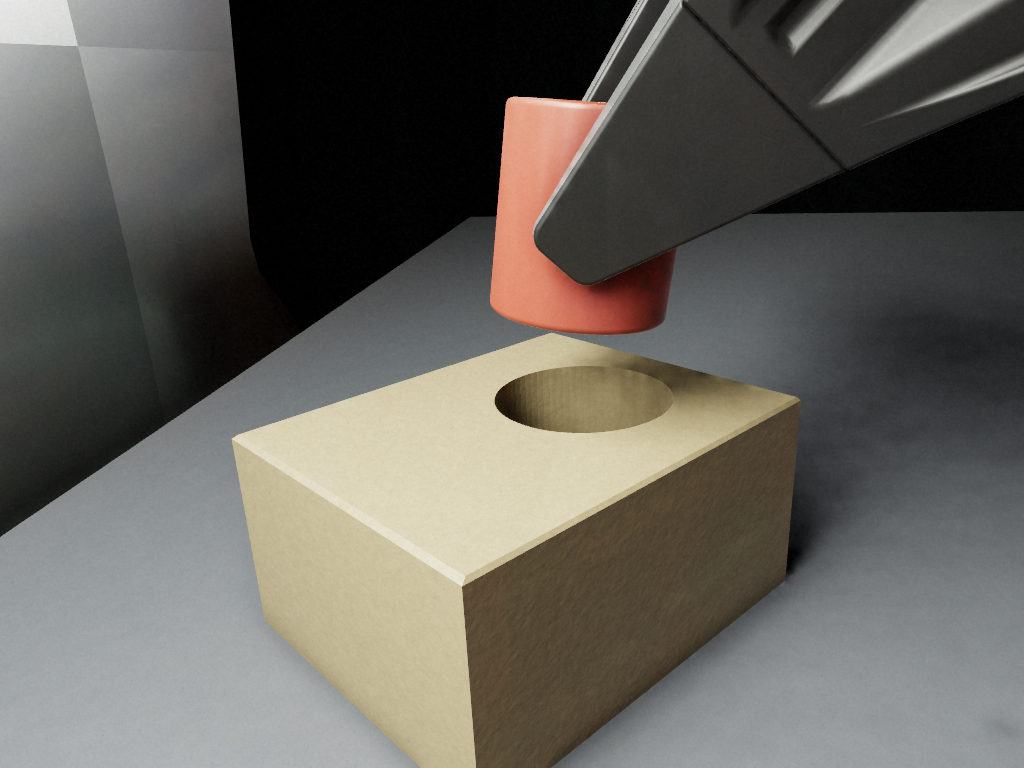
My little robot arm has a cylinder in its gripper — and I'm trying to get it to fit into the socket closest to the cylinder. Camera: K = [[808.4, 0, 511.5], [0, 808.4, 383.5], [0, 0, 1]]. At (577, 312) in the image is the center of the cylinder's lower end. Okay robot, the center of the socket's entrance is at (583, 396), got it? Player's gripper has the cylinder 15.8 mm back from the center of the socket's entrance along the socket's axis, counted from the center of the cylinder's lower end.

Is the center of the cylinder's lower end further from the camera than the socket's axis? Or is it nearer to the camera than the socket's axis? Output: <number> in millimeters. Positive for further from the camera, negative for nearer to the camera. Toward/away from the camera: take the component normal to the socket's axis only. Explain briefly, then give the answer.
Bottom at (577, 312), socket at (583, 396)
Gap along the axis ≈ 15.8 mm
Pushed straight in, it lands at (578, 402)
Its miss has a component of 6.6 px nearer to the camera
Scale that way ≈ 2.18 px/mm
Offset = 6.6 / 2.18 = 3.0 mm
Answer: -3.0
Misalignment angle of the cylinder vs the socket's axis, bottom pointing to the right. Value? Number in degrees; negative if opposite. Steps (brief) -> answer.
Bottom at (577, 312)
30 mm back along its center line: (596, 119)
If it were straight, that would be at (573, 118)
The difference has a component of 23.2 px to the right
At about 6.7 px/mm, that's 23.2 / 6.7 = 3.5 mm
Its back end leans asin(3.5 / 30) = 7° that way, so its bottom points to the left
Answer: -7
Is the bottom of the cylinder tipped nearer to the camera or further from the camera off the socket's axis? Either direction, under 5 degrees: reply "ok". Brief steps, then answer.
If it were straight, the cylinder would be seen about 74° from end-on
It's seen about 77° from end-on
Its back end leans 77 - 74 = 3° further from the camera, so its bottom points nearer to the camera
Answer: ok
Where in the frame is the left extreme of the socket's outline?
(493, 397)
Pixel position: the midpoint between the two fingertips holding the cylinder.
(555, 249)
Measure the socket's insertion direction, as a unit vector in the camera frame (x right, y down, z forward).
[0.04, 0.94, 0.35]
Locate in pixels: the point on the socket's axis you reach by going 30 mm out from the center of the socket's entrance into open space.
(580, 221)
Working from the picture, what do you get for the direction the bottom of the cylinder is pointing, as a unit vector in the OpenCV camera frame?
[-0.07, 0.94, 0.32]
